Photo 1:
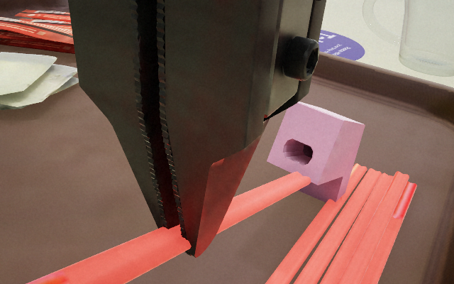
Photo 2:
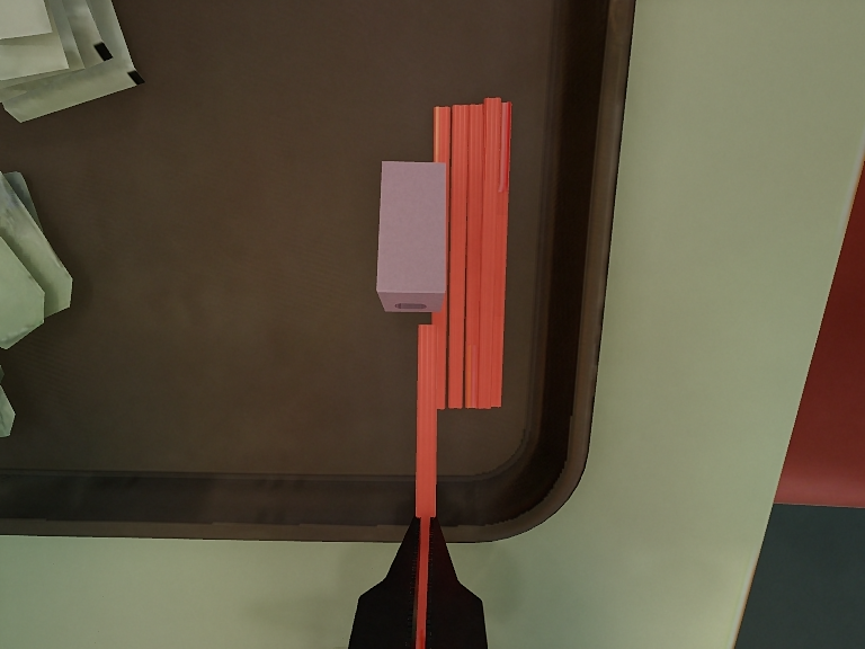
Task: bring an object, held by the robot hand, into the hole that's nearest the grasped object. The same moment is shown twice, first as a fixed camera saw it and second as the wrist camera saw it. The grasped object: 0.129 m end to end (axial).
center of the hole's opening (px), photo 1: [297, 151]
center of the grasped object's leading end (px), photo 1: [301, 178]
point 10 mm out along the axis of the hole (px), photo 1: [288, 152]
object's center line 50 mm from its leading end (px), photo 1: [231, 211]
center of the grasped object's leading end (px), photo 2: [428, 325]
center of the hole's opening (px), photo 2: [410, 306]
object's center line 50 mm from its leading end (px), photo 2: [426, 474]
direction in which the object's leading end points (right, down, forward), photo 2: [0.01, -0.99, 0.13]
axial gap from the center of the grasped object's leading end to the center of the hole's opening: 5.0 mm
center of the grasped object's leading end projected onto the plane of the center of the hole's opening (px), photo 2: [428, 311]
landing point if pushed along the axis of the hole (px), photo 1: [306, 176]
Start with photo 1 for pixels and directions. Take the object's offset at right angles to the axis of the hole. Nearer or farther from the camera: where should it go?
farther
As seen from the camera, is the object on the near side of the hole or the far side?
near
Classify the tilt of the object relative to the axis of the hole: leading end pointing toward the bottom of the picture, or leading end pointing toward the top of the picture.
up
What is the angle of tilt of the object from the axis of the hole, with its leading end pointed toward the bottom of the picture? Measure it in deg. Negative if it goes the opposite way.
-4.0
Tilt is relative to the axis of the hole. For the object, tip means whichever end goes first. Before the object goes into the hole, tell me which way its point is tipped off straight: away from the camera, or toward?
Toward
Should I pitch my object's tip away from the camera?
Yes.
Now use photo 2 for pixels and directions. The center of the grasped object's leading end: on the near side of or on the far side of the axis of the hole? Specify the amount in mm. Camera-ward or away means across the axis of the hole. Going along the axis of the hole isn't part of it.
far side, 6.6 mm
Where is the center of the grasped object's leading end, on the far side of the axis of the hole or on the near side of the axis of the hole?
far side
